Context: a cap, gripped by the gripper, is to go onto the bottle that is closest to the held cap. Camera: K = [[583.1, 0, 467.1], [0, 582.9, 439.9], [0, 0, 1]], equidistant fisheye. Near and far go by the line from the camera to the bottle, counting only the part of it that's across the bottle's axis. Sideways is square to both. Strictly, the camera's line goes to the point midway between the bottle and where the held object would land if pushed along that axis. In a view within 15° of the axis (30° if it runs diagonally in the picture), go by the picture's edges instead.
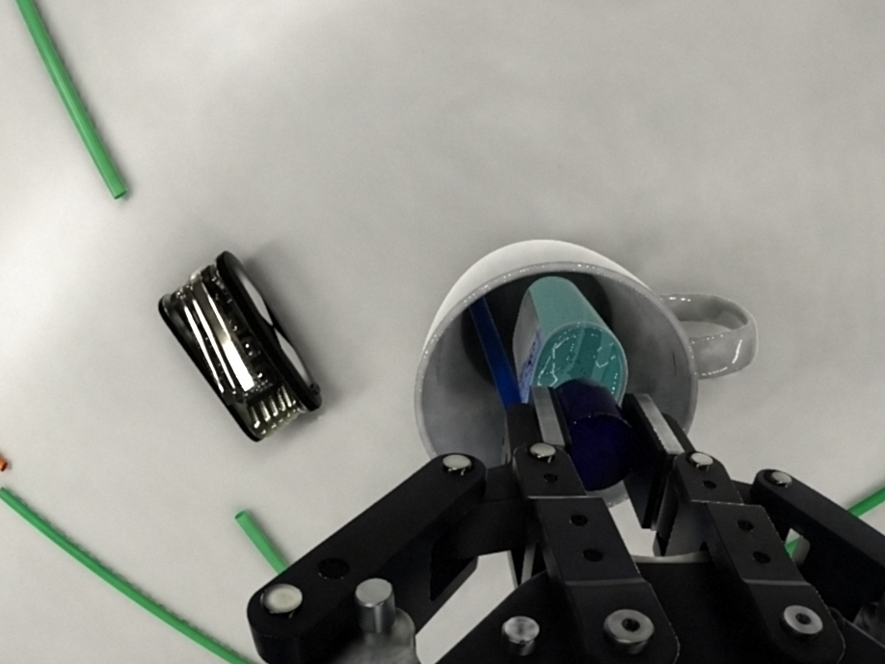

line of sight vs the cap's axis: 26 degrees
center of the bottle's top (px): (579, 406)
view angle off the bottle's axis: 26 degrees

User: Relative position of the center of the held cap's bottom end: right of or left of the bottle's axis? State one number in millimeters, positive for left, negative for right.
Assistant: 1

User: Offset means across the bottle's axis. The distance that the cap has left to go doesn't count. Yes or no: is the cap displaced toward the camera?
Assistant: Yes

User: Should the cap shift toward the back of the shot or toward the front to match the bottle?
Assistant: Toward the back
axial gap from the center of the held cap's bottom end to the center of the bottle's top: 13 mm
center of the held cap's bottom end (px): (579, 412)
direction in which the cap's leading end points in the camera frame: [0.01, -0.46, 0.89]
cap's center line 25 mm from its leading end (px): (595, 452)
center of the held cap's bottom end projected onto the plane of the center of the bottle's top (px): (573, 395)
